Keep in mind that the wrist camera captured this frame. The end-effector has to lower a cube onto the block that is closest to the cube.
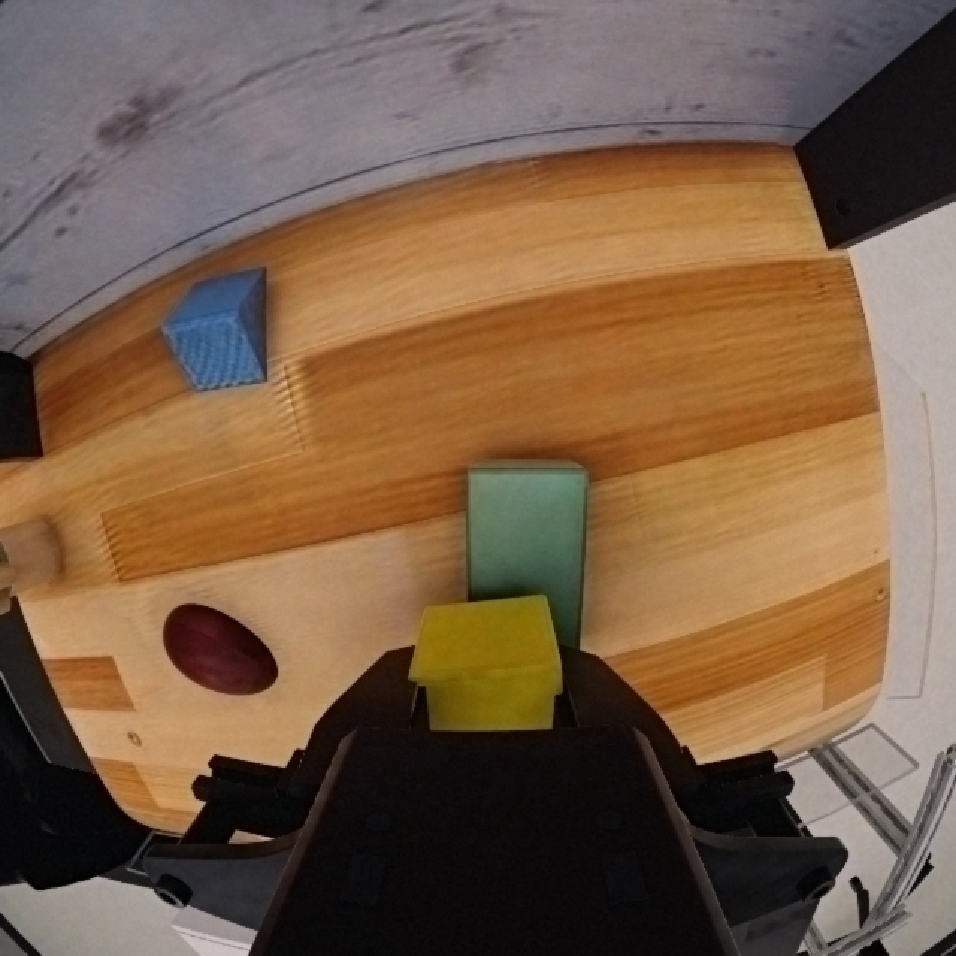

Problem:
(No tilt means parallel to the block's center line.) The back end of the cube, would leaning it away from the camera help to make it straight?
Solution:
No
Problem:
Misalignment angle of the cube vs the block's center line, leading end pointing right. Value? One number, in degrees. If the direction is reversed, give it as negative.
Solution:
0
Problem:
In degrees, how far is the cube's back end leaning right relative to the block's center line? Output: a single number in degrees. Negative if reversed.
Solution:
0
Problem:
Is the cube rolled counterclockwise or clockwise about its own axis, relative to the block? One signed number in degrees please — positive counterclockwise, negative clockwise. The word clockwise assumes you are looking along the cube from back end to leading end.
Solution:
7
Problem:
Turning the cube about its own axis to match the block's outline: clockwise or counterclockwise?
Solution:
clockwise
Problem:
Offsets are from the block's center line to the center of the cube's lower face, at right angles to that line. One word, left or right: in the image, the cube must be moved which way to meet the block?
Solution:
right
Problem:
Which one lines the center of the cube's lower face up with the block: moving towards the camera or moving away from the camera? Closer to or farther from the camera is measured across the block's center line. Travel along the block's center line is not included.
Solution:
towards
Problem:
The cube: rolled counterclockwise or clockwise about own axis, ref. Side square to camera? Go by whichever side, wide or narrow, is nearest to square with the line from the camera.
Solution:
counterclockwise
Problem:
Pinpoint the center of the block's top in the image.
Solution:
(526, 589)
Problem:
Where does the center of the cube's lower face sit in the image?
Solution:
(492, 649)
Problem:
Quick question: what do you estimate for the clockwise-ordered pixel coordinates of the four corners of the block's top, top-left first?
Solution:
(465, 467), (589, 468), (577, 691), (467, 693)
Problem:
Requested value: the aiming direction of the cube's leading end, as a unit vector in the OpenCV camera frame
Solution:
[0.02, -0.25, 0.97]
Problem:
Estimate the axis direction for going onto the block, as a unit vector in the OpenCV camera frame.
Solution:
[0.03, -0.12, 0.99]
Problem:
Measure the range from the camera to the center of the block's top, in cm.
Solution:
12.2 cm
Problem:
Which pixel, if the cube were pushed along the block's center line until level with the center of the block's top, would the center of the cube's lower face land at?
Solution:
(492, 642)
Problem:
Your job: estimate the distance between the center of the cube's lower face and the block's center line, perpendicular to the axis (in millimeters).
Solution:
16.7 mm
